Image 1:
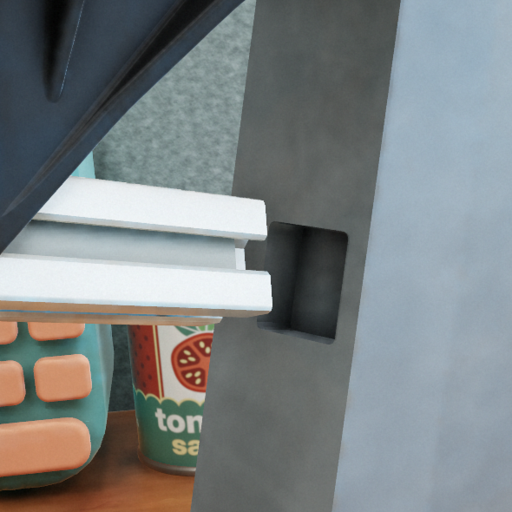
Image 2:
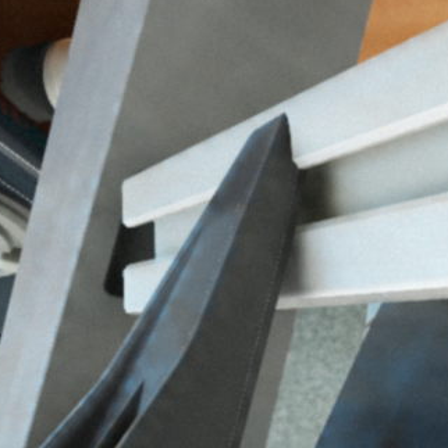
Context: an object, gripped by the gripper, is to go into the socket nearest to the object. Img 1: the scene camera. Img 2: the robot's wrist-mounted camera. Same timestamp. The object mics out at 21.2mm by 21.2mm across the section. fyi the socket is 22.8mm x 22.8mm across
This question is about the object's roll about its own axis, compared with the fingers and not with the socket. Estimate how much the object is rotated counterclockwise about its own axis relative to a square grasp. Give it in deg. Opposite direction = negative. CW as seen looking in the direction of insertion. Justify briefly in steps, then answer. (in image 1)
Across its leading end, its midline runs from [225, 208] to [233, 320]
Square in the fingers, that would run from [236, 207] to [222, 319]
So it's rolled about 16° counterclockwise
So: 16

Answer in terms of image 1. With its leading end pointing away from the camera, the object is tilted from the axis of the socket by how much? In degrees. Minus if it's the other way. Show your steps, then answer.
If it were straight, the object would be seen about 48° from end-on
It's seen about 48° from end-on
Its tail end leans 48 - 48 = 0°
So: 0

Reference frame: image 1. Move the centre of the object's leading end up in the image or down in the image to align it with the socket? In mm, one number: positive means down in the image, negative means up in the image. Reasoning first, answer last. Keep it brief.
Leading end at [229, 264], socket at [301, 281]
Gap along the axis ≈ 24.4 mm
Pushed straight in, it lands at [319, 271]
Its miss has a component of 11.3 px up in the image
Scale that way ≈ 4.93 px/mm
Offset = 11.3 / 4.93 = 2.3 mm
So: 2.3

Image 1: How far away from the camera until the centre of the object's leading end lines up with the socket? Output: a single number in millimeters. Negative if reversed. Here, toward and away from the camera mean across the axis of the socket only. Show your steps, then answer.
Image 1: leading end at [229, 264], socket at [301, 281]
Image 2: leading end at [190, 245], socket at [180, 246]
Let g be the gap along the axis, d the offset away from image 1's camera, and s the offset downward in image 1
s ≈ -2.3 mm
In image 1 it looks 13.6 mm out along the axis: 0.7 g + 0.71 d = 13.6
In image 2 it looks 1.5 mm out along the axis: 0.28 g + 0.88 d + 0.38 s = 1.5
Solving: g = 24.6 mm, d = -5.1 mm
So: 5.1

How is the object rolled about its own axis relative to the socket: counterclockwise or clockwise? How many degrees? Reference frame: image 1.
counterclockwise, 16°
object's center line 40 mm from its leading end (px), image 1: [47, 250]
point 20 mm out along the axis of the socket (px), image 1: [227, 276]
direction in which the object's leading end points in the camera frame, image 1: [0.62, 0.04, 0.78]
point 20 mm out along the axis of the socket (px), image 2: [214, 239]
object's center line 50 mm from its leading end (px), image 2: [305, 217]
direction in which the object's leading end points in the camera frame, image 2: [-0.42, 0.11, 0.90]
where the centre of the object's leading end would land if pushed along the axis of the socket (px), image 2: [151, 253]
